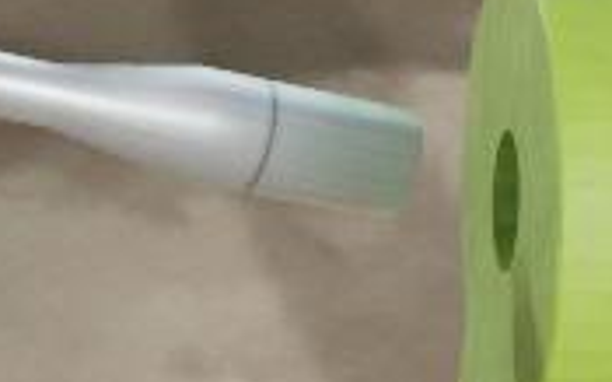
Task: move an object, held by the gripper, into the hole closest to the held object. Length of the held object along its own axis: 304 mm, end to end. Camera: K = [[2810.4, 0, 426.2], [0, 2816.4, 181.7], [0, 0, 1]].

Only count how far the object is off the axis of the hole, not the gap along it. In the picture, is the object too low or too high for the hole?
It's too high in the picture.

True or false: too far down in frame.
False

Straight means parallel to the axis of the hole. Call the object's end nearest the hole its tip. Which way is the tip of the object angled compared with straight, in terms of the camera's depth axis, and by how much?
Away from the camera, 14°

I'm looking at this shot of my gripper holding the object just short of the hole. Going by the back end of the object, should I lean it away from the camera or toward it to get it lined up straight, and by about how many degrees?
Away from the camera, 14°

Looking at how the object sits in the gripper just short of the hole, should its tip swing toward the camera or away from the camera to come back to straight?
Its tip should swing 14° toward the camera.

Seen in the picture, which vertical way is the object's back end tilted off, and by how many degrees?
Up, 9°

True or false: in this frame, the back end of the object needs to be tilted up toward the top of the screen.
False
